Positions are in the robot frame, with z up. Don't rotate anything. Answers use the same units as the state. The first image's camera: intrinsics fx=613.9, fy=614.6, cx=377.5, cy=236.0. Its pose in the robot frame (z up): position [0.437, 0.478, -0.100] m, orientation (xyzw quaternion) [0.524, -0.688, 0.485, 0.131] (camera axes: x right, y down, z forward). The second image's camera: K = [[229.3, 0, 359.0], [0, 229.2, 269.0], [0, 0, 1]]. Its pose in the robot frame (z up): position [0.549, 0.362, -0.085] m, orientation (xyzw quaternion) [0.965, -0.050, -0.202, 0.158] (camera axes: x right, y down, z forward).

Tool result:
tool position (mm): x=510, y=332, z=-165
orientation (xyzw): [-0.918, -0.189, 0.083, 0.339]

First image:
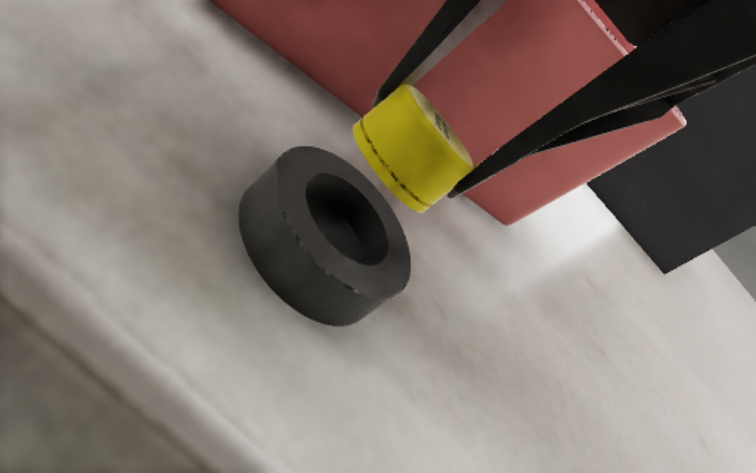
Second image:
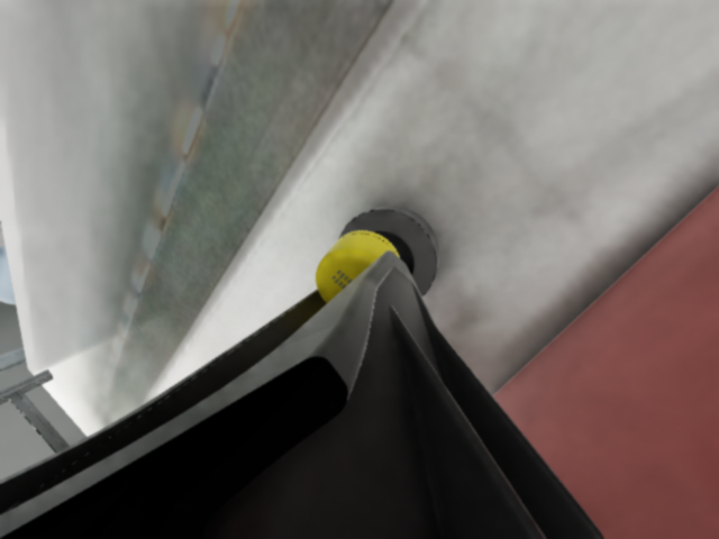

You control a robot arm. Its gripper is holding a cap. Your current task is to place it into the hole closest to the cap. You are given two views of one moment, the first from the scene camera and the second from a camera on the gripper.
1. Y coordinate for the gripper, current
332 mm
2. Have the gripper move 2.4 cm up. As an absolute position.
x=510, y=332, z=-141
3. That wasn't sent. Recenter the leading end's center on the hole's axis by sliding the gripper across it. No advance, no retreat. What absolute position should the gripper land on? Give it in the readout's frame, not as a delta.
x=509, y=325, z=-165
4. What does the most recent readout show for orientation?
[-0.918, -0.189, 0.083, 0.339]
